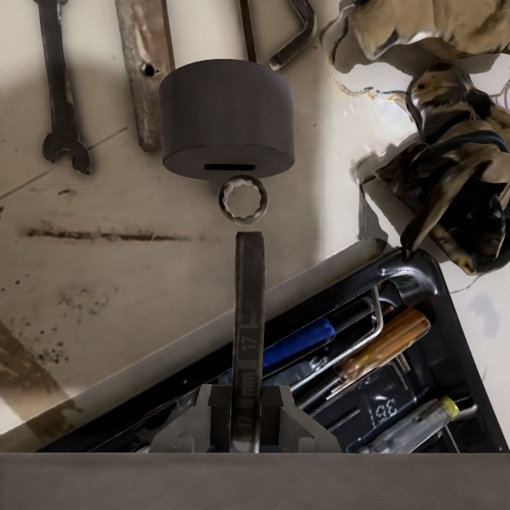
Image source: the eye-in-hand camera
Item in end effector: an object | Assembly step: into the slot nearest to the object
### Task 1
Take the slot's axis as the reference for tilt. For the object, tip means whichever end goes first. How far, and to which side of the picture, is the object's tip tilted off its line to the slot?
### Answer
4° to the right

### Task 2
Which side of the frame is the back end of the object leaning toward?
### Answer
Left

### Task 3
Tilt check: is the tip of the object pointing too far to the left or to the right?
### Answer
right

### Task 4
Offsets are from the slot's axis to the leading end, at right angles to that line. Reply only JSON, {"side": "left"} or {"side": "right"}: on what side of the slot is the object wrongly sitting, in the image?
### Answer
{"side": "right"}

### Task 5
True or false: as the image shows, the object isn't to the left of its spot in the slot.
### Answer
True

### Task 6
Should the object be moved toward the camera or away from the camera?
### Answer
away from the camera
